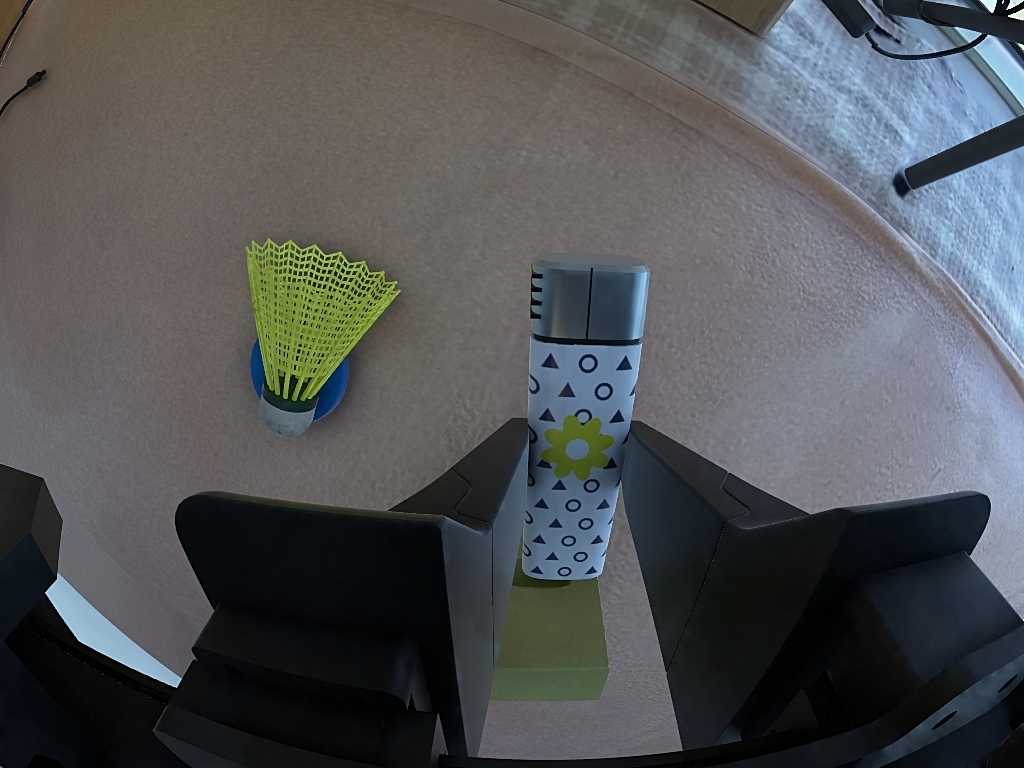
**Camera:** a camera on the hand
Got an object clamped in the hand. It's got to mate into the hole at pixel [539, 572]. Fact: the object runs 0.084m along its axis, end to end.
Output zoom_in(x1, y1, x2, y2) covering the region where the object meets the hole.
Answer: zoom_in(240, 298, 710, 768)
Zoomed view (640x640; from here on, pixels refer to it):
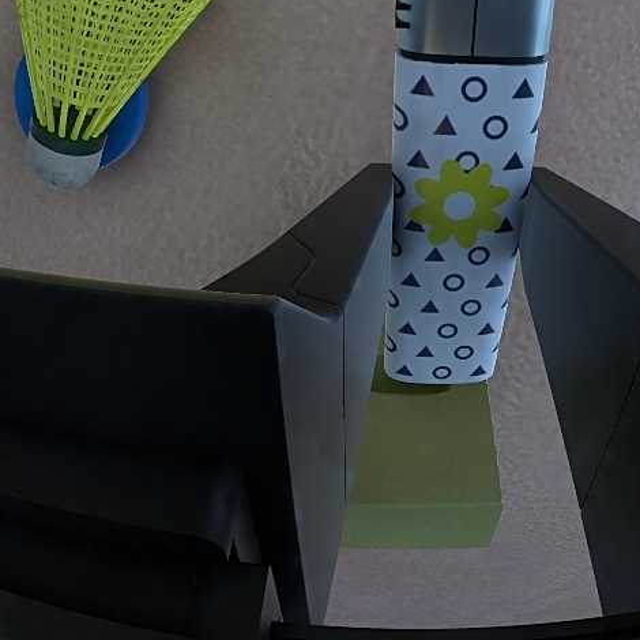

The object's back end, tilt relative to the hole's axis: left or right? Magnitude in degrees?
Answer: right, 0.5°

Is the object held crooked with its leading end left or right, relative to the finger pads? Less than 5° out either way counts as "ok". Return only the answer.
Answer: ok

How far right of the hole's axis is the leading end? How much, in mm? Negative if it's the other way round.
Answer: +7

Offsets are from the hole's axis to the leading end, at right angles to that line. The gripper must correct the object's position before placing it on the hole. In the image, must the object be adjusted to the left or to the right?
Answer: To the left

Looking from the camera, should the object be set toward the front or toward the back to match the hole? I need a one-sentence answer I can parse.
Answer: It should be set toward the back.

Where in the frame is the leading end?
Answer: (438, 364)

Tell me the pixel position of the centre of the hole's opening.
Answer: (407, 374)

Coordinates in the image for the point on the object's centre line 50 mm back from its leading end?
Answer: (461, 158)

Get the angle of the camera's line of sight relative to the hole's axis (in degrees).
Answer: 39.9°

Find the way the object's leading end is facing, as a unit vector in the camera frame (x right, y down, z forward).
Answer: [-0.01, 0.89, 0.46]

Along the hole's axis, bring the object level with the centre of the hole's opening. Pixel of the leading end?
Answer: (430, 433)

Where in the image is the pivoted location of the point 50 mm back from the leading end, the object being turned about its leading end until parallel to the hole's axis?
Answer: (459, 158)

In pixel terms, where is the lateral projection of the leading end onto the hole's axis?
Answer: (412, 303)
